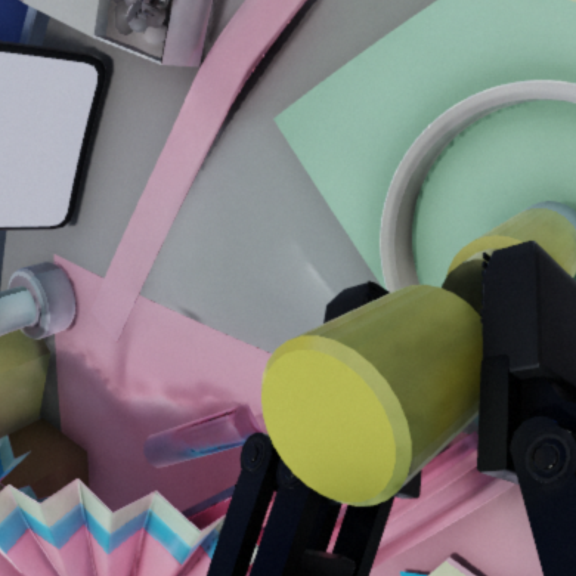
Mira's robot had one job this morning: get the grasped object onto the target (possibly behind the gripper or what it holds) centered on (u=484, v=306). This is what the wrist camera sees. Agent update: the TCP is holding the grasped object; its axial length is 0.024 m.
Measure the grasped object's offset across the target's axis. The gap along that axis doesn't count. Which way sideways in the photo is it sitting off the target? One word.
left
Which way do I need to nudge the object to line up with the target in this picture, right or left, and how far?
Right, 2 mm
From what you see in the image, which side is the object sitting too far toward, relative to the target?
The left
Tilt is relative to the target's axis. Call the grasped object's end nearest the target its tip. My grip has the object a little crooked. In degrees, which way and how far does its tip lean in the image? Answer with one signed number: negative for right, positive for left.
-9°
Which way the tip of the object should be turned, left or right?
It should be turned to the left.
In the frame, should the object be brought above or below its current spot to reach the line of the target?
Above
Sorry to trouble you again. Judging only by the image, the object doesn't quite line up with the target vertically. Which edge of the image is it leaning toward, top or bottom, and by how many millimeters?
Bottom, 1 mm
